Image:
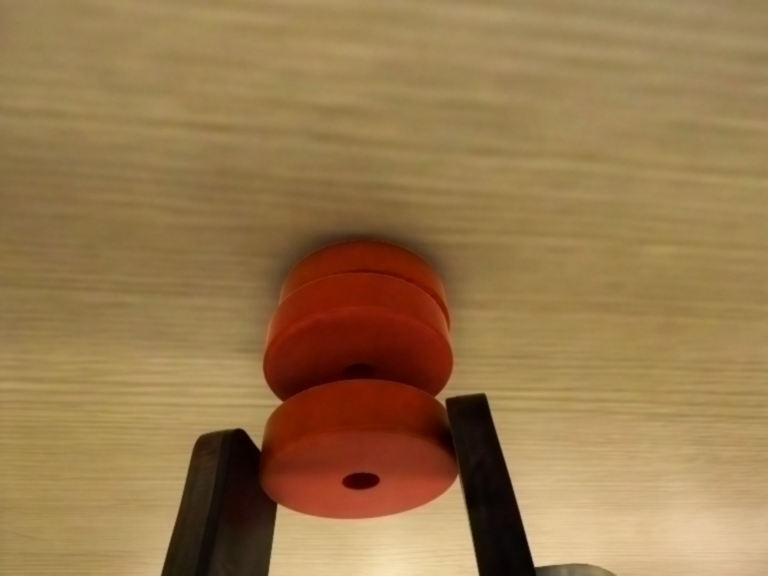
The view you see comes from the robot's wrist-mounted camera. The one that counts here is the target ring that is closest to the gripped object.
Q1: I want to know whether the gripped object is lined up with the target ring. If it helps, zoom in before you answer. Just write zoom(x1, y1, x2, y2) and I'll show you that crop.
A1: zoom(220, 256, 540, 576)
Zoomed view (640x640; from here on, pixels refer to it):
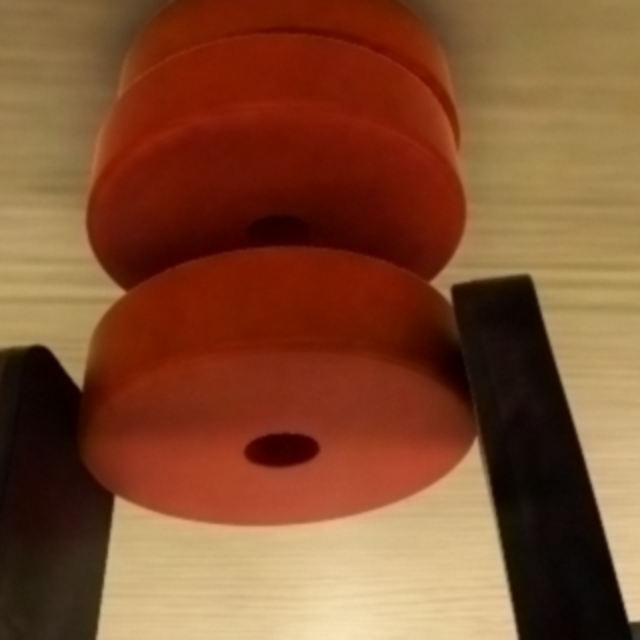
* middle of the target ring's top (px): [279, 237]
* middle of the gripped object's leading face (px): [278, 352]
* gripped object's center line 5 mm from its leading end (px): [279, 401]
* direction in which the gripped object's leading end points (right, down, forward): [-0.06, -0.69, 0.72]
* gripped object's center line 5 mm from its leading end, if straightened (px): [279, 400]
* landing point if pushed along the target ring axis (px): [277, 292]
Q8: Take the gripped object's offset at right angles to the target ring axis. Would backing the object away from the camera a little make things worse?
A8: Yes
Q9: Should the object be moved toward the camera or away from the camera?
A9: toward the camera
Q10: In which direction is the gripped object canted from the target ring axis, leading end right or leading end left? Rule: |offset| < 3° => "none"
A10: none
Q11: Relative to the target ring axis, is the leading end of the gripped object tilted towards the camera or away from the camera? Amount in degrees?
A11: 0°
